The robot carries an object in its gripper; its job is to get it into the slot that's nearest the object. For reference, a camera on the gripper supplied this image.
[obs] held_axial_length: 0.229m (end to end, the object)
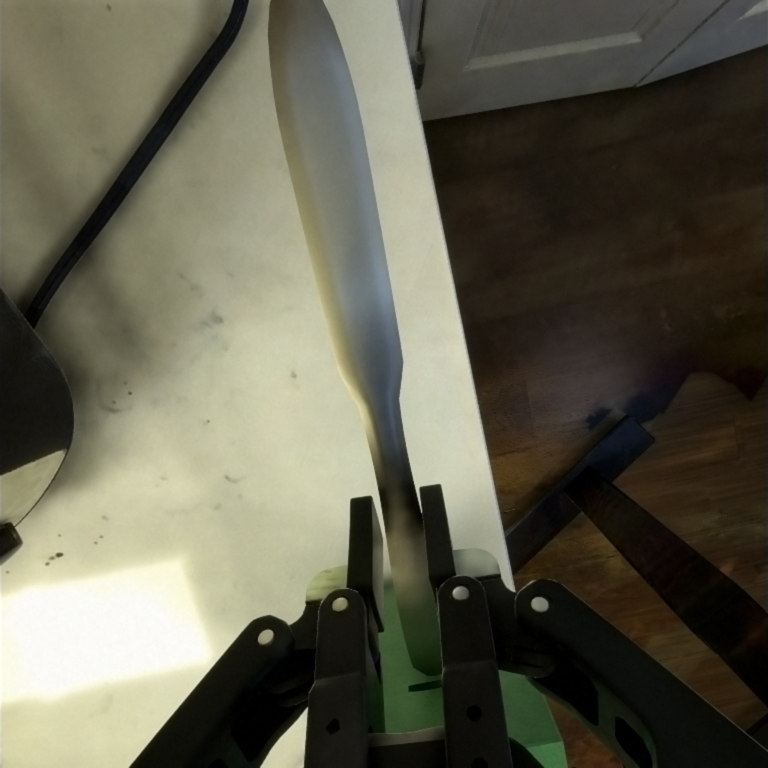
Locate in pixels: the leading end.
(434, 673)

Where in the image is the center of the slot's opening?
(431, 685)

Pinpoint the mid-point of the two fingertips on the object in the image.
(401, 512)

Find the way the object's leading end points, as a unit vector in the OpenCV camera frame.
[0.18, 0.90, 0.39]

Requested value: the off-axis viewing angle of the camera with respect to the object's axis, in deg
38

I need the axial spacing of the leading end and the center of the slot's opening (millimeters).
1.0

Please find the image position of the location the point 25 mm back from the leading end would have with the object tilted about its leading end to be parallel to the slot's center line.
(422, 615)

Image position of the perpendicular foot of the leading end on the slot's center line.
(431, 683)

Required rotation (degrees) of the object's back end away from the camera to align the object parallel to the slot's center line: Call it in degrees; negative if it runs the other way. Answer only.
15

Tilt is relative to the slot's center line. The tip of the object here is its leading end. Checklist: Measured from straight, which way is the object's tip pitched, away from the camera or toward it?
The tip is pitched 15° away from the camera.

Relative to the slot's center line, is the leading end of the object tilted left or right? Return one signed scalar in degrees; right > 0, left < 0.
0

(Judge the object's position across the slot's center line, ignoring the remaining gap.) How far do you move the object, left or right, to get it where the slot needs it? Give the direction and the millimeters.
2.3 mm left

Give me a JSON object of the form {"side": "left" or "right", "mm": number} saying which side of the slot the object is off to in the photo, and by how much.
{"side": "right", "mm": 2.3}

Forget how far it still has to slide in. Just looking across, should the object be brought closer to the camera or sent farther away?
closer

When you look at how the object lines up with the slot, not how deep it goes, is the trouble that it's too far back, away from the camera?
Yes
